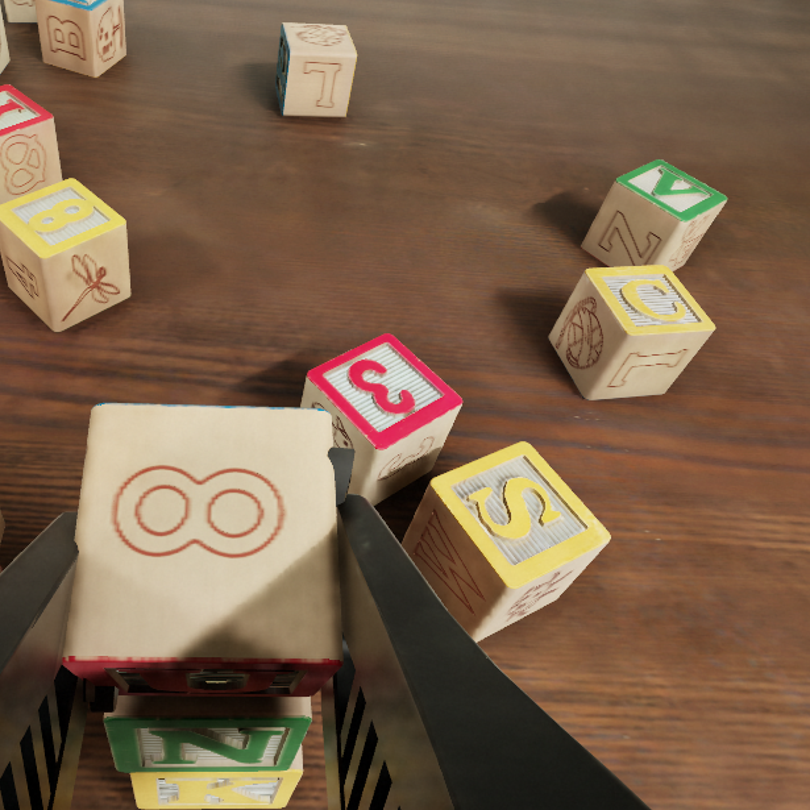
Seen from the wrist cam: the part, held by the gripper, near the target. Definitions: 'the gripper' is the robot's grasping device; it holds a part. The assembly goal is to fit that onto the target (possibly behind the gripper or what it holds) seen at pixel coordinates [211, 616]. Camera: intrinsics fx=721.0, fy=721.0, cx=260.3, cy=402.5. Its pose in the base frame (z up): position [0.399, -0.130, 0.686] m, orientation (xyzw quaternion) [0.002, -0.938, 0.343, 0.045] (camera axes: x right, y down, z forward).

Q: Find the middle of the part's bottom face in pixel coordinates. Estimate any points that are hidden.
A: [210, 588]

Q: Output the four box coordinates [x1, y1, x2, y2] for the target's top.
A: [102, 527, 313, 720]

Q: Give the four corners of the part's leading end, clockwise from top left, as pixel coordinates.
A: [120, 491], [307, 494], [313, 697], [99, 695]

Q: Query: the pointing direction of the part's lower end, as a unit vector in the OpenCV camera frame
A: [-0.05, 0.47, 0.88]

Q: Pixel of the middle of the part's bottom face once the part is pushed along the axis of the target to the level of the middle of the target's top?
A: [209, 605]

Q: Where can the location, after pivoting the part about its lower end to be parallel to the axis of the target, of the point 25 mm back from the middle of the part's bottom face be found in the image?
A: [217, 495]

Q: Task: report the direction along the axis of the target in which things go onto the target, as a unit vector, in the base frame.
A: [0.00, 0.00, -1.00]

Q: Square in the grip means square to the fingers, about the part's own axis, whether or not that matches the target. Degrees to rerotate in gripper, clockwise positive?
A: -2°

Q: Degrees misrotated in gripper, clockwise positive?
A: +2°

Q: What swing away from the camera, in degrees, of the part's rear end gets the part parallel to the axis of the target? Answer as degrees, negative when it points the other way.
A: 12

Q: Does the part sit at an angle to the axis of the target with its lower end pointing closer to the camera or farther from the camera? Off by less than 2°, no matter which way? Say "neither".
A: farther

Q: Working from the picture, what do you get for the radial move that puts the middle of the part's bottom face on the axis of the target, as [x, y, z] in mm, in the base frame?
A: [-0.3, 1.7, 0.0]

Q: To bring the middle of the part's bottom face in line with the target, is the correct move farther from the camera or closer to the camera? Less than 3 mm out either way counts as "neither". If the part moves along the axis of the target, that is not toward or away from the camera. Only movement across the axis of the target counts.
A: neither
